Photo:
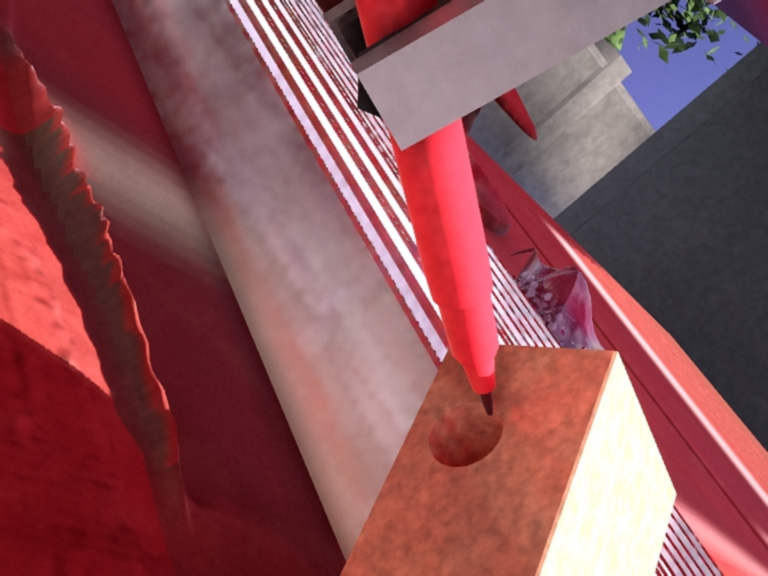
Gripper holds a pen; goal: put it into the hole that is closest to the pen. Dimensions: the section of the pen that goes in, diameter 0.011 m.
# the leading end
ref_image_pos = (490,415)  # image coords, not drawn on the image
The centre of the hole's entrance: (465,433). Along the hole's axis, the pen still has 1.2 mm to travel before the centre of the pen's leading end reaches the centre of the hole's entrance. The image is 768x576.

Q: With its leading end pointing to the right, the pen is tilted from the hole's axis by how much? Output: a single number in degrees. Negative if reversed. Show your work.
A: Leading end at (490,415)
50 mm back along its center line: (442,200)
If it were straight, that would be at (382,227)
The difference has a component of 64.9 px to the right
At about 6.24 px/mm, that's 64.9 / 6.24 = 10.4 mm
Its rear end leans asin(10.4 / 50) = 12° that way, so its leading end points to the left
So: -12
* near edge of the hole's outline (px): (480,460)
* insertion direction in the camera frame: [0.41, 0.68, 0.60]
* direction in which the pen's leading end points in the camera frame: [0.22, 0.77, 0.60]
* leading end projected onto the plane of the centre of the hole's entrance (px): (492,418)
